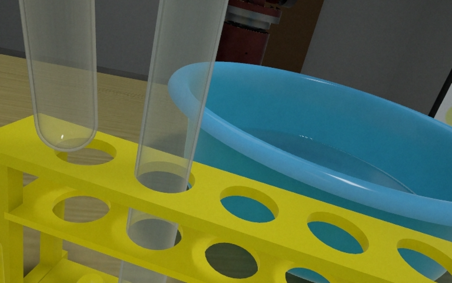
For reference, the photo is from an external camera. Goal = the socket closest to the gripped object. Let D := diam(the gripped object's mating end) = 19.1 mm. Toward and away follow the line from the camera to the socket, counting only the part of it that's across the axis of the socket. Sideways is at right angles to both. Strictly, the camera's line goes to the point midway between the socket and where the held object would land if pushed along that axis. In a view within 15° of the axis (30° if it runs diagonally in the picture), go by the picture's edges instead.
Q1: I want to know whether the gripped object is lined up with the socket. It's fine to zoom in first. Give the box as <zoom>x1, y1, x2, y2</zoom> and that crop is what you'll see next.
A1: <zoom>0, 0, 240, 240</zoom>
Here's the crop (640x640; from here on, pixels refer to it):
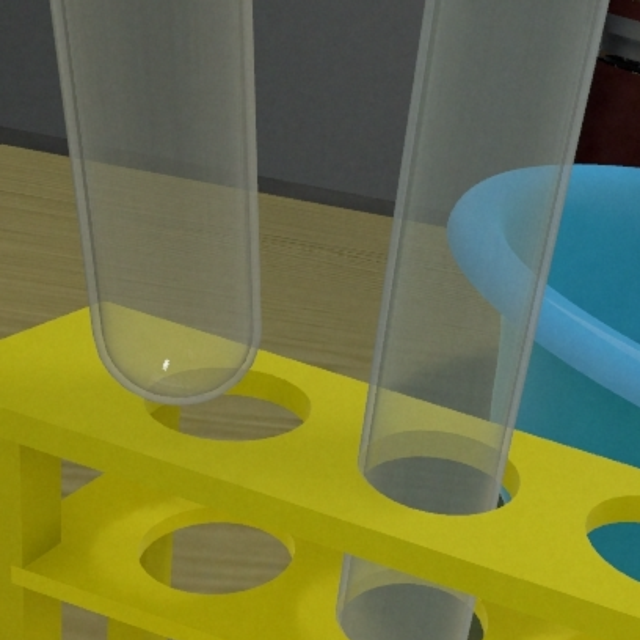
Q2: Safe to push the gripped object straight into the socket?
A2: No. Swing the gripped object's rear end 6.0 degrees to the right and 3.3 degrees further from the camera, pivoting on its lower end. Shift the gripped object 6 mm to the right and 3 mm further from the camera. Then push it straight in.
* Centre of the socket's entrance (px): [230, 401]
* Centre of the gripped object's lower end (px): [185, 394]
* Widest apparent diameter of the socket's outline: 168 px
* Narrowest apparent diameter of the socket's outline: 74 px
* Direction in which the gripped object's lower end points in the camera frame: [-0.15, 0.87, 0.47]
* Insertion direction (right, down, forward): [-0.23, 0.89, 0.39]
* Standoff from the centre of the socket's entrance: 2 mm
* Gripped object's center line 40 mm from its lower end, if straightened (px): [202, 89]
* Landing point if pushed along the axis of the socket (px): [184, 410]
